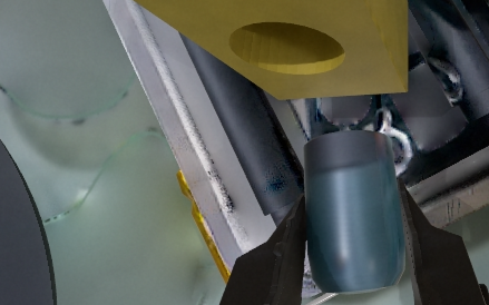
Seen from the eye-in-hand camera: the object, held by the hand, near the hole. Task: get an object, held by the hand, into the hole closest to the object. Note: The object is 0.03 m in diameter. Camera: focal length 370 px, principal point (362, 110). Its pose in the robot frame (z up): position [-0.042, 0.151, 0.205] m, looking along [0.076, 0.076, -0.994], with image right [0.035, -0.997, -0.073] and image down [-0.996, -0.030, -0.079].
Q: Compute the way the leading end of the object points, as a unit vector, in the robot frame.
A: [0.95, 0.15, -0.28]
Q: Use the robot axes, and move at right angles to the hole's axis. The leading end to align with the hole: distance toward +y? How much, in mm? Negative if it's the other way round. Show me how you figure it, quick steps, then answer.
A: Move to the right ≈ -21.2 mm, along [-0.03, -0.98, -0.19]
Move further from the camera ≈ -17.2 mm, along [-0.23, 0.20, -0.95]
y: -21.2 × -0.98 + -17.2 × 0.2 = 17.3 mm
Answer: 17.3
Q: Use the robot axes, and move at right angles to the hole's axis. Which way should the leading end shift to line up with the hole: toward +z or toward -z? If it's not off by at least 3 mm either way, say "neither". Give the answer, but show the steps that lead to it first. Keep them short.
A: Move to the right ≈ -21.2 mm, along [-0.03, -0.98, -0.19]
Move further from the camera ≈ -17.2 mm, along [-0.23, 0.20, -0.95]
z: -21.2 × -0.19 + -17.2 × -0.95 = 20.4 mm
Answer: +z
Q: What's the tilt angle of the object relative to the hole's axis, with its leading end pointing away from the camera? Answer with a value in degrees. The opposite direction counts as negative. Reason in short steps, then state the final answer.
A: If it were straight, the object would be seen about 78° from end-on
It's seen about 74° from end-on
Its rear end leans 78 - 74 = 4° nearer to the camera, so its leading end points further from the camera
Answer: 4
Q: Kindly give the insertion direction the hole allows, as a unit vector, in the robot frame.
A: [0.97, 0.02, -0.23]
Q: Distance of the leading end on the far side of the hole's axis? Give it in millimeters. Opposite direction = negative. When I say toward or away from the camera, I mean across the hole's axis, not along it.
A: 17.2
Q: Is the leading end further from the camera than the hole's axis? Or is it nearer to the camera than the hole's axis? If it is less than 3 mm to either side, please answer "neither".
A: Further
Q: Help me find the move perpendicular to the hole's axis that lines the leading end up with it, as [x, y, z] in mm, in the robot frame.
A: [4.5, 17.4, 20.6]
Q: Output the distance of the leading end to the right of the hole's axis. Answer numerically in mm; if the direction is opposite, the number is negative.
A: 21.2
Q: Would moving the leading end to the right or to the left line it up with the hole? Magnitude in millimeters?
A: Left, 21.2 mm
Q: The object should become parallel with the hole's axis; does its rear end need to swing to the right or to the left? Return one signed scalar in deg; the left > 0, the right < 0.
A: 7
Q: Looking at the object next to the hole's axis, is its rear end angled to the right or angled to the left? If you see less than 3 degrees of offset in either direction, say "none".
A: Right
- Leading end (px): (347, 143)
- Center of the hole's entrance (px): (288, 52)
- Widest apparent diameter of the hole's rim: 117 px
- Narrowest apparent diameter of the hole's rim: 50 px
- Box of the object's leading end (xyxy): [303, 129, 391, 155]
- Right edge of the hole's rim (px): (345, 57)
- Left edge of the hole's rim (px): (229, 46)
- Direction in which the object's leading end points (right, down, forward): [-0.10, -0.93, 0.36]
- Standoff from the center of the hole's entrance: 24.0 mm
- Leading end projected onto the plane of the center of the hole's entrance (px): (350, 78)
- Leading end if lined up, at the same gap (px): (280, 127)
